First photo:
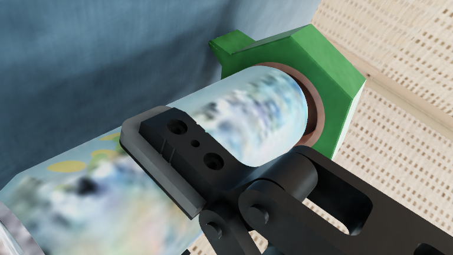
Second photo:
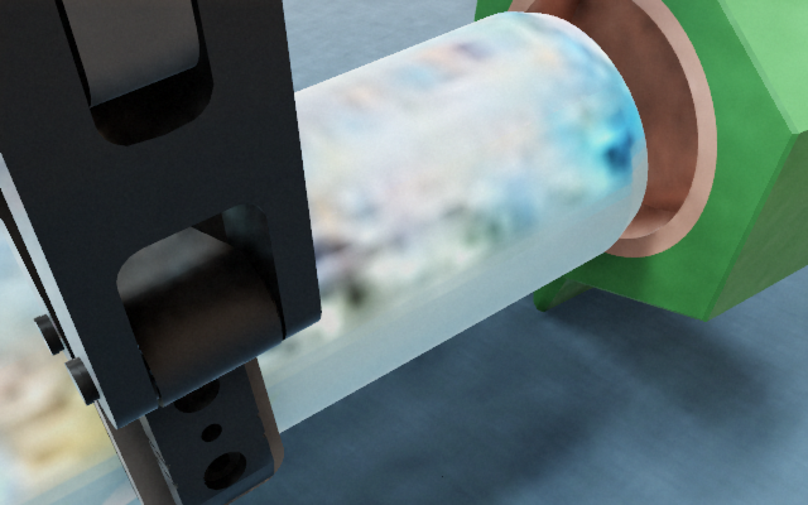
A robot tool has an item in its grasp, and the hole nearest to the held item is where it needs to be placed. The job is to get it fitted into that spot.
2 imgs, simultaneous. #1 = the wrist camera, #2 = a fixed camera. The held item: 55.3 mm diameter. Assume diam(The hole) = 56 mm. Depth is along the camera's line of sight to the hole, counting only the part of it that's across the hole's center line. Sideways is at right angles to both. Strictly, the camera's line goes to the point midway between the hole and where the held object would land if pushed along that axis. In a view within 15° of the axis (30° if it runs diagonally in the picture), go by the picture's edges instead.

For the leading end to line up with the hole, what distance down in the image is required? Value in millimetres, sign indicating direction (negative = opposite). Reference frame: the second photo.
-0.2
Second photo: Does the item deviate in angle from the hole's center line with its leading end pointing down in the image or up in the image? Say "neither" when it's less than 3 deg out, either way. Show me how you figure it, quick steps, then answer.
Leading end at (562, 128)
50 mm back along its center line: (368, 219)
If it were straight, that would be at (367, 202)
The difference has a component of 16.2 px down in the image
At about 5.19 px/mm, that's 16.2 / 5.19 = 3.1 mm
Its rear end leans asin(3.1 / 50) = 4° that way, so its leading end points up in the image
=> up
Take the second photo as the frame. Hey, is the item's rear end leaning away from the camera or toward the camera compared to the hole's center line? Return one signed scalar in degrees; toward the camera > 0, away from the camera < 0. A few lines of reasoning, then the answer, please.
If it were straight, the item would be seen about 51° from end-on
It's seen about 54° from end-on
Its rear end leans 54 - 51 = 3° away from the camera, so its leading end points toward the camera
=> -3
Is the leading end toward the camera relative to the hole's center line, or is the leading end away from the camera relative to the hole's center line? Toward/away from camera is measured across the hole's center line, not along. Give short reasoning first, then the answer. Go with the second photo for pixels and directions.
The second photo: leading end at (562, 128), hole at (593, 114)
The first photo: leading end at (270, 106), hole at (274, 111)
Let g be the gap along the axis, d the offset away from the second photo's camera, and s the offset downward in the second photo
s ≈ 0.2 mm
In the second photo it looks 7.1 mm out along the axis: 0.76 g + 0.65 d = 7.1
In the first photo it looks 0.0 mm out along the axis: 0.58 g - 0.55 d + 0.61 s = 0.0
Solving: g = 4.8 mm, d = 5.3 mm
=> away
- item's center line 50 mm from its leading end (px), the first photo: (221, 139)
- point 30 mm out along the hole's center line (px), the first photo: (252, 132)
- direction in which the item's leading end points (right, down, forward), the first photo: [0.59, -0.38, 0.71]
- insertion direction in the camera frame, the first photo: [0.53, -0.44, 0.72]
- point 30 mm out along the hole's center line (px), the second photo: (483, 157)
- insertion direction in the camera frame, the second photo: [0.82, -0.35, 0.45]
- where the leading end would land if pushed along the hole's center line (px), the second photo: (578, 121)
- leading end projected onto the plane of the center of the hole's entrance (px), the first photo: (273, 103)
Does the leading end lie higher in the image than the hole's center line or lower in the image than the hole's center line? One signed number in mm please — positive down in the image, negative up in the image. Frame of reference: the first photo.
-4.2
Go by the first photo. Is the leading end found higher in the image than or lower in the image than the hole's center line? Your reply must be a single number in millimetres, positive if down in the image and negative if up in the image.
-4.2
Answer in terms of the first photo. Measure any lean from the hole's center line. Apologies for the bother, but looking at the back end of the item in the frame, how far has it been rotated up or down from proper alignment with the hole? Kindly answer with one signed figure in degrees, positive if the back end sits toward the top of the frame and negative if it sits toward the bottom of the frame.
+5°
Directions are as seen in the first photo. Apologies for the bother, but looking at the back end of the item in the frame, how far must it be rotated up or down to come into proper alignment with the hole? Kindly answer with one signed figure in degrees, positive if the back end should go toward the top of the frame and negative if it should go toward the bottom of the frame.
-5°
